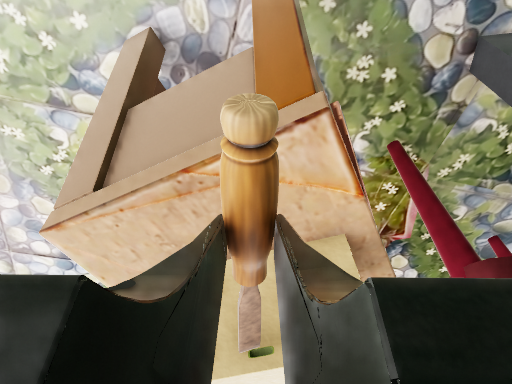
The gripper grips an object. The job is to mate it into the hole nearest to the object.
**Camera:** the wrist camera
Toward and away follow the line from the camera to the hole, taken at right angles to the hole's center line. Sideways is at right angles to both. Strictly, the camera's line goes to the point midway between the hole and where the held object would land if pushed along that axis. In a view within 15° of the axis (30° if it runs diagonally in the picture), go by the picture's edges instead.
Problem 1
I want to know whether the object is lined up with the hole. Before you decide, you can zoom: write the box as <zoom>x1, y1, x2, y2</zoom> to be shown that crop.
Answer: <zoom>200, 284, 300, 384</zoom>
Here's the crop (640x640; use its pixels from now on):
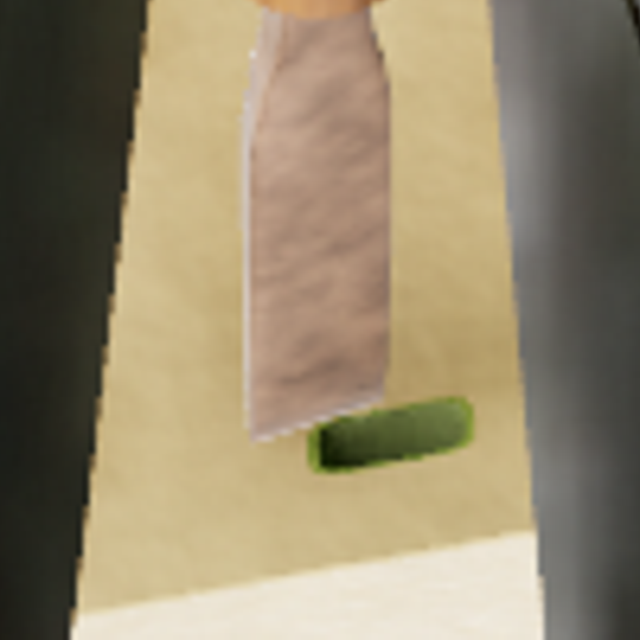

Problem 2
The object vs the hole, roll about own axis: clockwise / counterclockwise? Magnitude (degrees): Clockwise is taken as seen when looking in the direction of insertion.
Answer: 16° counterclockwise

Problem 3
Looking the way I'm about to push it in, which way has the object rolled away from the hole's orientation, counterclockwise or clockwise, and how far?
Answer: Counterclockwise, 16°.

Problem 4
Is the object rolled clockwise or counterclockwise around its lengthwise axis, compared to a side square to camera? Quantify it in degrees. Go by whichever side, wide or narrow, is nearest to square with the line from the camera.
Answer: 19° counterclockwise

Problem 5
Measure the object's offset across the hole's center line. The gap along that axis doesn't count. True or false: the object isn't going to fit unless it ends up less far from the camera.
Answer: True

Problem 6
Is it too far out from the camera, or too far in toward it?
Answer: Too far out from the camera, 2.9 mm.

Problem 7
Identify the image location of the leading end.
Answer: x=317, y=420

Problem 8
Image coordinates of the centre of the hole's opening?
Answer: x=391, y=435

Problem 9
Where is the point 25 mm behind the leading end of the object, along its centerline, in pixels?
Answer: x=318, y=274

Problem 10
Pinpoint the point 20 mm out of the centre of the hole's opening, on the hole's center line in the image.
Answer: x=334, y=329

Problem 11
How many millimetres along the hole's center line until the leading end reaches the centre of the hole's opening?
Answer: 4.2 mm

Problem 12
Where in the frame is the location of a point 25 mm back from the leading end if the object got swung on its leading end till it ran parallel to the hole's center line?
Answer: x=238, y=282

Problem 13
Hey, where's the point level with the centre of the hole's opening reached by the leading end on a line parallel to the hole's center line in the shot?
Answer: x=329, y=441
